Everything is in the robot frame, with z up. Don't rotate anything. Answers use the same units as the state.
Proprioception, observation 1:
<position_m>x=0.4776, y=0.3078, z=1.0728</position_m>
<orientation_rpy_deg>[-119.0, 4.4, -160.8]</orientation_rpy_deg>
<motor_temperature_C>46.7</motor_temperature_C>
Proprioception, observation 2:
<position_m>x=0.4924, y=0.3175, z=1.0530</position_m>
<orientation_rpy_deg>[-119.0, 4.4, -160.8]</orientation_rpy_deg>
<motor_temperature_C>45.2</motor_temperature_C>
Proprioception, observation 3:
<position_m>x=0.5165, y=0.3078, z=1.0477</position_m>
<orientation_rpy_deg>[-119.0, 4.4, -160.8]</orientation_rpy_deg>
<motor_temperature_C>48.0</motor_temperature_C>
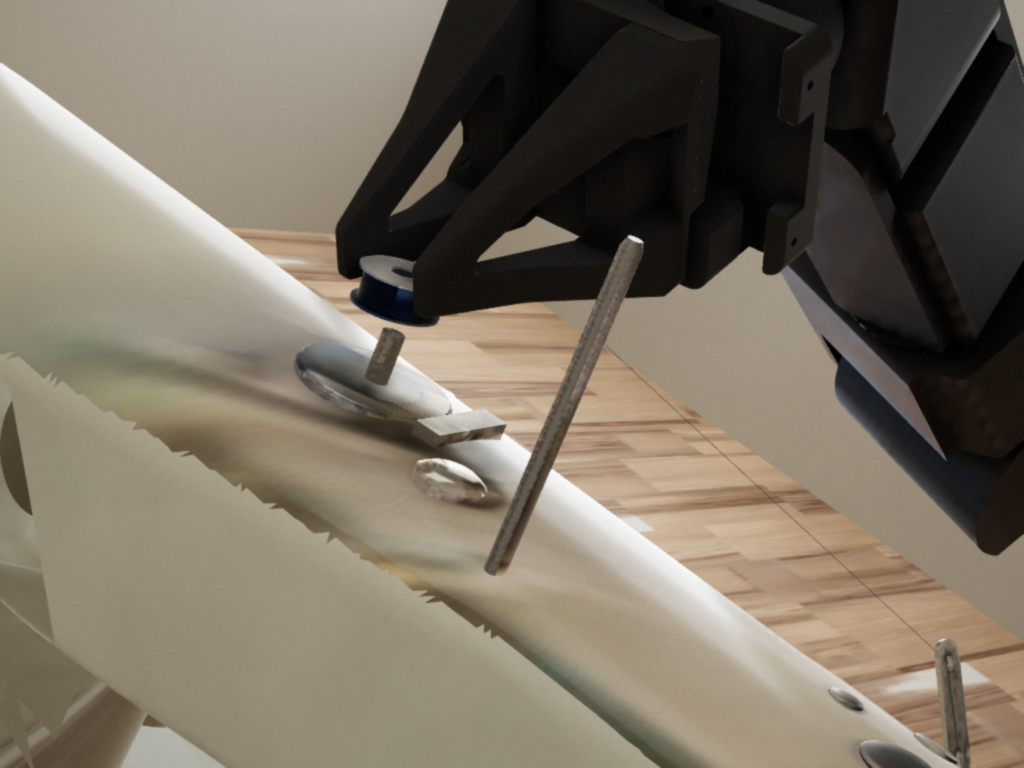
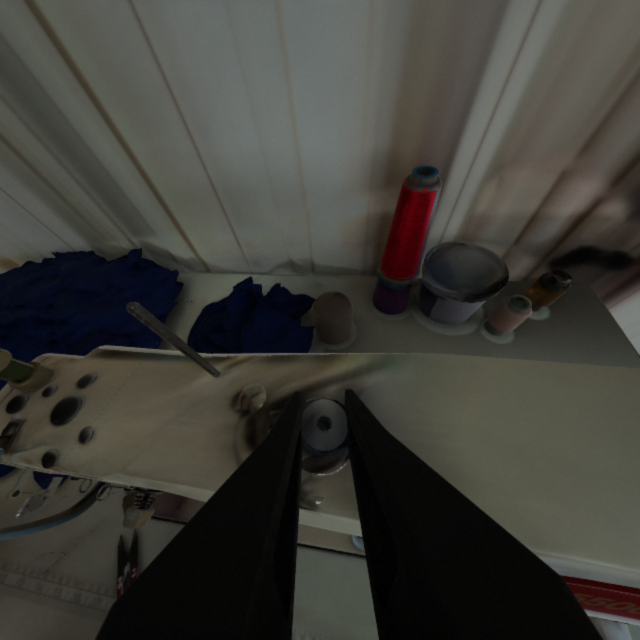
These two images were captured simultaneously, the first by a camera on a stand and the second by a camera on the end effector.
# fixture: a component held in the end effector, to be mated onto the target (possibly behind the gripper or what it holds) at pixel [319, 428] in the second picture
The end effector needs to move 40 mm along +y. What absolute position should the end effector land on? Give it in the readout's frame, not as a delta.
x=0.5165, y=0.3478, z=1.0477
